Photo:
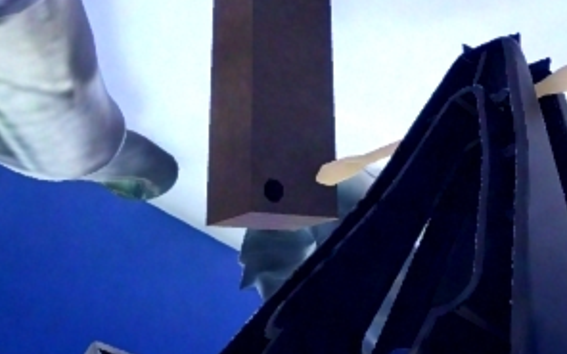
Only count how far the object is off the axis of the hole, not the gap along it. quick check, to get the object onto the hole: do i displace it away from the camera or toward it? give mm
toward the camera, 2 mm

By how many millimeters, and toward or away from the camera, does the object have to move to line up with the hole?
2 mm toward the camera.

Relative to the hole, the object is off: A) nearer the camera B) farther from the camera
B

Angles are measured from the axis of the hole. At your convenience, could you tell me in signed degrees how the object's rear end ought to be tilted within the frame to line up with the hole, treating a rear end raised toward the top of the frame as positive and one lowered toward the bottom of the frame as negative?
-2.8°

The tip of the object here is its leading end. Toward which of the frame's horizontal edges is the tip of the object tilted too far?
Toward the bottom edge

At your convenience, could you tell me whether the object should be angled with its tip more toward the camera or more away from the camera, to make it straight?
Away
